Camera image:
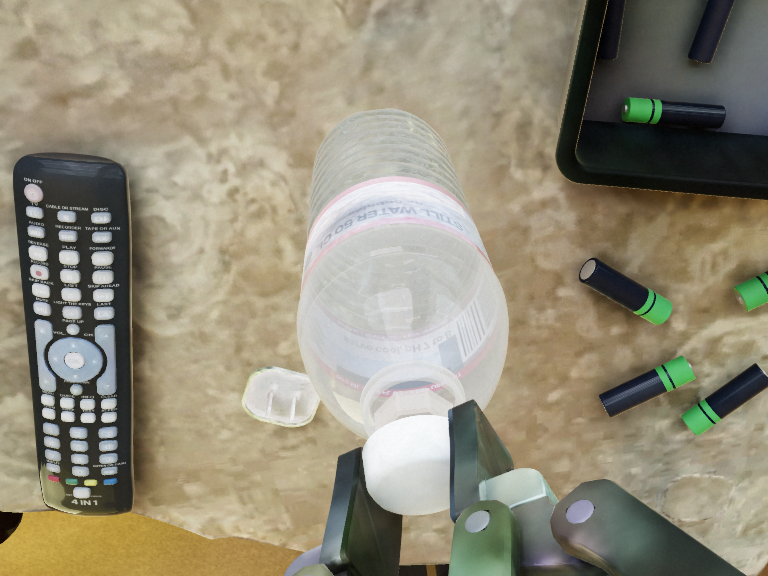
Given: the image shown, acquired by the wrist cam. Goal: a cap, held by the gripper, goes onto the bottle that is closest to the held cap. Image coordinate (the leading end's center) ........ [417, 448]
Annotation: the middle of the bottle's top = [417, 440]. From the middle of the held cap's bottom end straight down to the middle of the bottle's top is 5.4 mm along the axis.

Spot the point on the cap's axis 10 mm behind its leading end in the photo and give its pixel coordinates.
[423, 484]
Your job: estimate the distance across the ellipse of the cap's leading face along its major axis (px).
111 px
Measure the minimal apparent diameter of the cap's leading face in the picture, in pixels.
64 px
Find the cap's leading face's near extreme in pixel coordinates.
[413, 415]
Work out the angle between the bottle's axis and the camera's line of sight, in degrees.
41°
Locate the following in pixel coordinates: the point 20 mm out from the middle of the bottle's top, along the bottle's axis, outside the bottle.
[424, 499]
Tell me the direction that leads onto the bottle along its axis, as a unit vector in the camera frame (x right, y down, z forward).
[-0.05, -0.49, 0.87]
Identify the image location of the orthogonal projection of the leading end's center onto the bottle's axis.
[419, 455]
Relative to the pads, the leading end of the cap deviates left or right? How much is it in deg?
0°
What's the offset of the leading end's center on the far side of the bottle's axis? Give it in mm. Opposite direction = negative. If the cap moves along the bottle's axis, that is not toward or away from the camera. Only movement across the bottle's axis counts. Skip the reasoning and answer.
-2.2
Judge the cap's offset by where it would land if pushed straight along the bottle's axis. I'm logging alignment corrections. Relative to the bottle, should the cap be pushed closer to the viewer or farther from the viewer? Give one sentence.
It should be pushed farther from the viewer.
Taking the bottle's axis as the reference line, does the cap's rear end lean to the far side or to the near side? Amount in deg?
far side, 14°
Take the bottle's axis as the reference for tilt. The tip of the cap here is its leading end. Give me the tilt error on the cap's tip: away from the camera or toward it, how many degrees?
Toward the camera, 14°
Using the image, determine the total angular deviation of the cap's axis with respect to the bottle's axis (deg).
14°
